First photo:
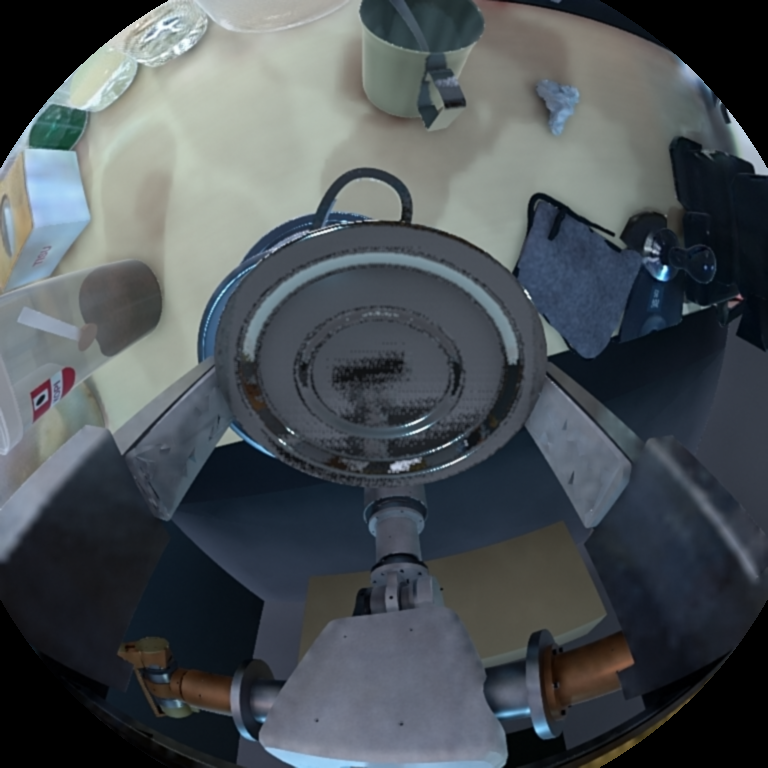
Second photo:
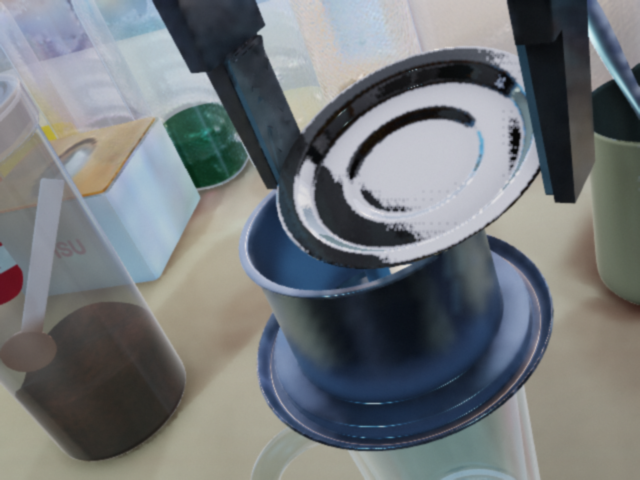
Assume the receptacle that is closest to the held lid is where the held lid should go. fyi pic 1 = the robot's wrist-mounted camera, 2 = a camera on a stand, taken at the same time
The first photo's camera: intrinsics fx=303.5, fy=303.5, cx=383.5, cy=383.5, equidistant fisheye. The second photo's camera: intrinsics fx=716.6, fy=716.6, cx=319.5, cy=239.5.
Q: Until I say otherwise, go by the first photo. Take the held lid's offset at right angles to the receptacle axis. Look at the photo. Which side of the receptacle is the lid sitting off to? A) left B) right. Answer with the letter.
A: B

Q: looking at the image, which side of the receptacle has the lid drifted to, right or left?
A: right
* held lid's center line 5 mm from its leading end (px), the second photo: [408, 153]
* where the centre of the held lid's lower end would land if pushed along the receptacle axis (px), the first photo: [379, 359]
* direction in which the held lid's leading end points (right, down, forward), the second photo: [0.44, 0.59, 0.67]
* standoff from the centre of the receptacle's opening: 12 mm
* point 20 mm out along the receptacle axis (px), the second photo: [332, 149]

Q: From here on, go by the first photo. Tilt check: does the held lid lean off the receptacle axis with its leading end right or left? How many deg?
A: left, 2°

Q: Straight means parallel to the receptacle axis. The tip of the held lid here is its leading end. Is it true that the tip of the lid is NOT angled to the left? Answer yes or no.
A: no

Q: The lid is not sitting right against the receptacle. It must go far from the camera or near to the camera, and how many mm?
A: Far from the camera, by 10 mm.

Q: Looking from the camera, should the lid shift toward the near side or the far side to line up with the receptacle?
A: Far side
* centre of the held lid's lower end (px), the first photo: [380, 379]
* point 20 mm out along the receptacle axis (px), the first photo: [287, 412]
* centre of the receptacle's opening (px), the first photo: [306, 373]
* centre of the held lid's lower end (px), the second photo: [415, 166]
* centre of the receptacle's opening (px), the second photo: [354, 209]
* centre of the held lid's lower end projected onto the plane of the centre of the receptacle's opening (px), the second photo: [426, 204]

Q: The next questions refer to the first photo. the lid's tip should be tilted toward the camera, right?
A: no

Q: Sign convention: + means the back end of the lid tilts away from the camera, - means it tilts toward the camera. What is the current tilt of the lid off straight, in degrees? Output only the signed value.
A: +13
